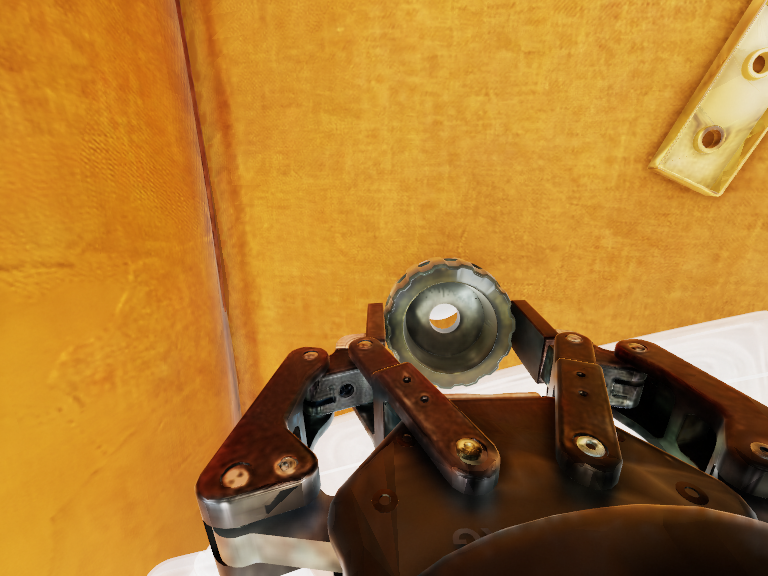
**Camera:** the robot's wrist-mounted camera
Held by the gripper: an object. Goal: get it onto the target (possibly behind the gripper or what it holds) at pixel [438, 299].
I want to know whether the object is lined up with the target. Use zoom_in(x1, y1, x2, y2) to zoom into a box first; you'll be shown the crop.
zoom_in(340, 200, 540, 400)
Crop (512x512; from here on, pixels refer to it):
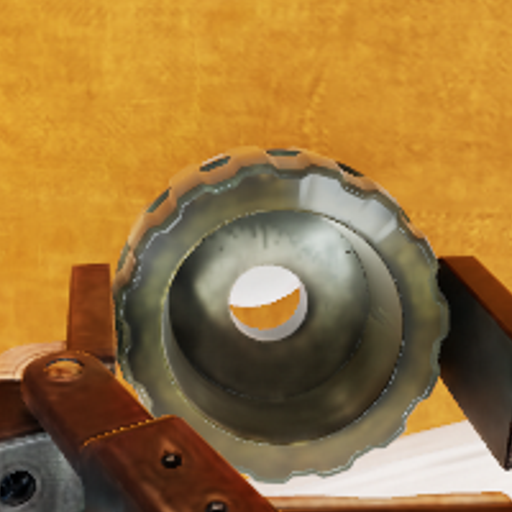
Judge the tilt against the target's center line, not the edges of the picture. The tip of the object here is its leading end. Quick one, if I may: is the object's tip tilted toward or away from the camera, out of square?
Away
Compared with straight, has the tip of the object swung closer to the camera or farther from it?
farther
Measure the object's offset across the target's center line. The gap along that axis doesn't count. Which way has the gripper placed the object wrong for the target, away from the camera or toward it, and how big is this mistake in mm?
Away from the camera, 3.7 mm.
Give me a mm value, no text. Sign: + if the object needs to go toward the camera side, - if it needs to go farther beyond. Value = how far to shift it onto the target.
3.7
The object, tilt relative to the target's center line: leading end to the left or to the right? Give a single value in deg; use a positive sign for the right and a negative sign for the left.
-3
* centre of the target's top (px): [252, 255]
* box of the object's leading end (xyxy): [115, 145, 412, 434]
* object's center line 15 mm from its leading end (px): [271, 309]
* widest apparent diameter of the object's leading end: 298 px
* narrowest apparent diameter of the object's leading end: 287 px
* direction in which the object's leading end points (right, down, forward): [0.06, -0.14, 0.99]
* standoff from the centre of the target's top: 12.2 mm
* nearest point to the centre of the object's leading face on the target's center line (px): [258, 276]
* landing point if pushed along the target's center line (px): [256, 270]
